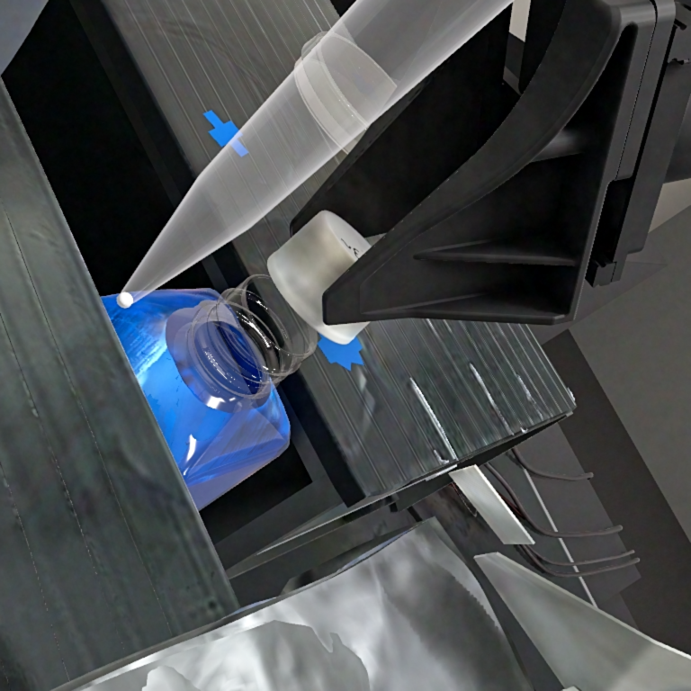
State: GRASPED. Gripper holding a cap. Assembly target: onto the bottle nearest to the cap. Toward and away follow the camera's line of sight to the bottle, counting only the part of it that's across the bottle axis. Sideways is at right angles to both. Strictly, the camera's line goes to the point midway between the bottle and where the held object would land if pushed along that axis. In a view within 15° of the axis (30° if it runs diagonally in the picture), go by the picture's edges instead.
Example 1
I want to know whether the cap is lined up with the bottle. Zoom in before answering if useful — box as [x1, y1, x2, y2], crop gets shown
[200, 230, 390, 420]
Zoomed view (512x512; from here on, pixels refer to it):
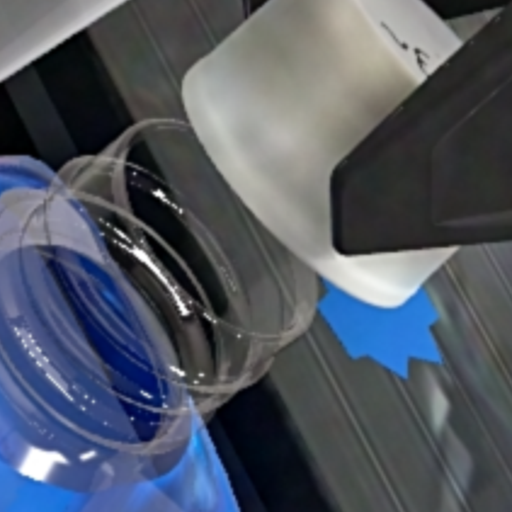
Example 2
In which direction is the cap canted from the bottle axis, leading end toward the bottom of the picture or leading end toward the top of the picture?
Down
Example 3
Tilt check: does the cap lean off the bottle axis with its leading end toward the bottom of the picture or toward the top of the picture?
Down
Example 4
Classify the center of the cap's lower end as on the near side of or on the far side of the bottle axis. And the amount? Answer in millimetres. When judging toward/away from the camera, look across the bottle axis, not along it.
12 mm to the far side
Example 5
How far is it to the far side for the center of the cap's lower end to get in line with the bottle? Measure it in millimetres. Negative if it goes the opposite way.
-12
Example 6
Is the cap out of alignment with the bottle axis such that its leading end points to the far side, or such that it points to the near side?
Near side
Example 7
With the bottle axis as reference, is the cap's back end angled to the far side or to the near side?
Far side
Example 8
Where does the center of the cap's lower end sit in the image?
(295, 188)
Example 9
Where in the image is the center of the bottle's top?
(221, 227)
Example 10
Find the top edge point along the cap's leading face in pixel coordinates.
(188, 71)
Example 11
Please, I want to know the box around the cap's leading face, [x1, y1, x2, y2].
[180, 70, 405, 309]
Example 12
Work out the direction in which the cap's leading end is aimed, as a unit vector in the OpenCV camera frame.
[-0.71, 0.64, 0.30]
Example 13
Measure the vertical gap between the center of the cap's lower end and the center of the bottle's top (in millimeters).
5
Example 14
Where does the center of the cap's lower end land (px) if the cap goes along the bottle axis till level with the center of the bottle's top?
(269, 209)
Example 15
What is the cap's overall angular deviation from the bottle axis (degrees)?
14
